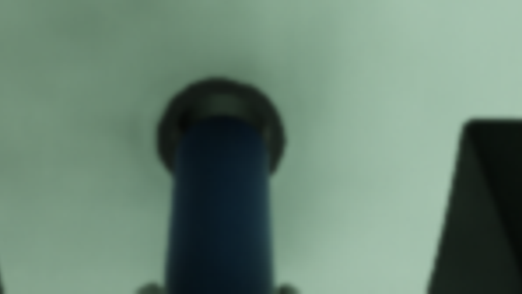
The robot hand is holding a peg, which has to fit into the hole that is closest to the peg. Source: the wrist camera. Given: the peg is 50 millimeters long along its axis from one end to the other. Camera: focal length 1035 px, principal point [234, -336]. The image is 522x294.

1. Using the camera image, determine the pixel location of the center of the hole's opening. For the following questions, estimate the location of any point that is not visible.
[221, 139]
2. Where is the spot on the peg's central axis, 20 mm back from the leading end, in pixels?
[220, 235]
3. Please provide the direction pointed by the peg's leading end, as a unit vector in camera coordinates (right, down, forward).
[0.00, -0.13, 0.99]
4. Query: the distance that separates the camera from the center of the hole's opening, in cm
19.7 cm
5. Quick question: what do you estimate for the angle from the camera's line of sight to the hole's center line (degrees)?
32
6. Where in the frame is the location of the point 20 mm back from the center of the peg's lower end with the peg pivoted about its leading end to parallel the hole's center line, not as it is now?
[221, 235]
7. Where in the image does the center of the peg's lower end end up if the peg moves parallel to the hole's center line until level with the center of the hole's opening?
[222, 150]
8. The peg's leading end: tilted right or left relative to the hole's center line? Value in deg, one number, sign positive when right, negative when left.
0
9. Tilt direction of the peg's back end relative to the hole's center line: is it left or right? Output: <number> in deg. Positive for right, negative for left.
0
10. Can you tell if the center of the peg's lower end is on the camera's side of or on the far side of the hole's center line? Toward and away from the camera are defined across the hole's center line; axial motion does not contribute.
far side
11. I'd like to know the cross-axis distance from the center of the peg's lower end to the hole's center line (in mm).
2
